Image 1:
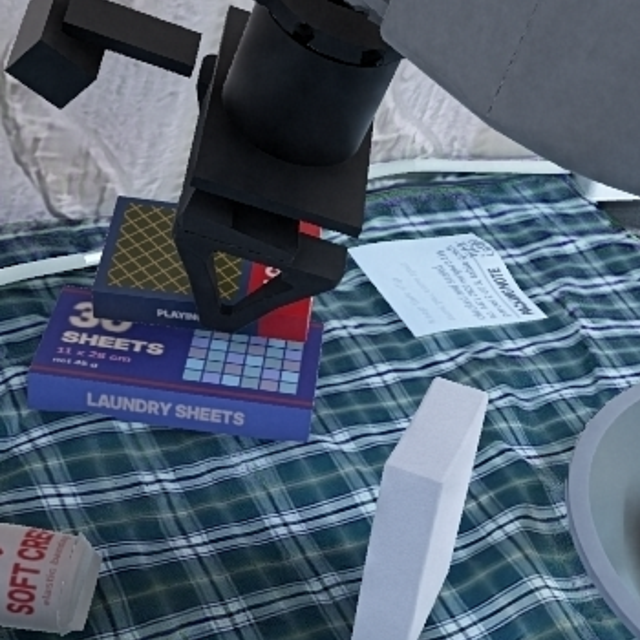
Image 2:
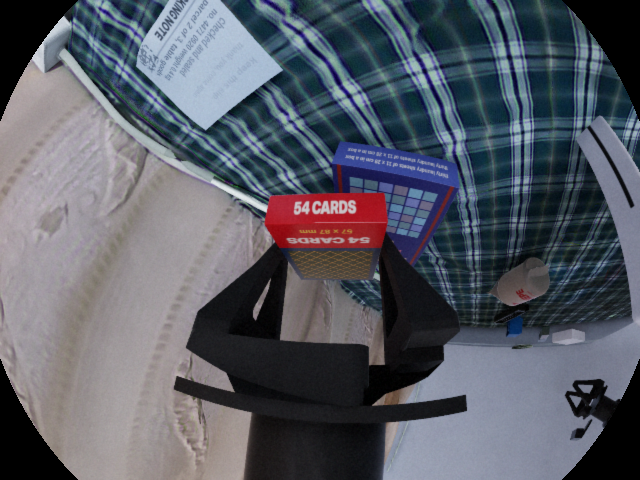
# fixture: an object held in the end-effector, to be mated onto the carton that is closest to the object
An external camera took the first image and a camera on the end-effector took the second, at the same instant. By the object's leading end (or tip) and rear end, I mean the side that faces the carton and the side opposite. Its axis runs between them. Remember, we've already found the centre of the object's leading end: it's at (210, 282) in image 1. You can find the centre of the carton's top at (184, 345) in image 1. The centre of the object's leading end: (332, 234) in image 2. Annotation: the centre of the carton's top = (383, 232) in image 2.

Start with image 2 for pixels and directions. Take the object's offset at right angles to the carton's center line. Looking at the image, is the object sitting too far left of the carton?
Yes
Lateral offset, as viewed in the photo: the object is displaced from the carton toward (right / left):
Left
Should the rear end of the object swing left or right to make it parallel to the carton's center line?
left
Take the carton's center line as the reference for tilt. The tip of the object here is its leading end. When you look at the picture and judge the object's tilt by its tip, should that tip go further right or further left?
The tip should go further right.
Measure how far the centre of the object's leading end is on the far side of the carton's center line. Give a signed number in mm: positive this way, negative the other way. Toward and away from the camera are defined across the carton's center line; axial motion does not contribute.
-2.5
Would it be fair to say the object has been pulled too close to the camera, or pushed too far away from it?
pulled
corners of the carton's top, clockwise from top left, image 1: (62, 283), (325, 321), (313, 410), (26, 372)
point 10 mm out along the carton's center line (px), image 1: (186, 326)
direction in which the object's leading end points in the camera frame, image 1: [-0.20, 0.63, 0.75]
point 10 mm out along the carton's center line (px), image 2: (381, 245)
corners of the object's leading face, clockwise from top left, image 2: (269, 195), (385, 191), (372, 259), (302, 259)
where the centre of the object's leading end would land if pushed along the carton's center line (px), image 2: (337, 219)
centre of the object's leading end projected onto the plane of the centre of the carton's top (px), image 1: (208, 305)
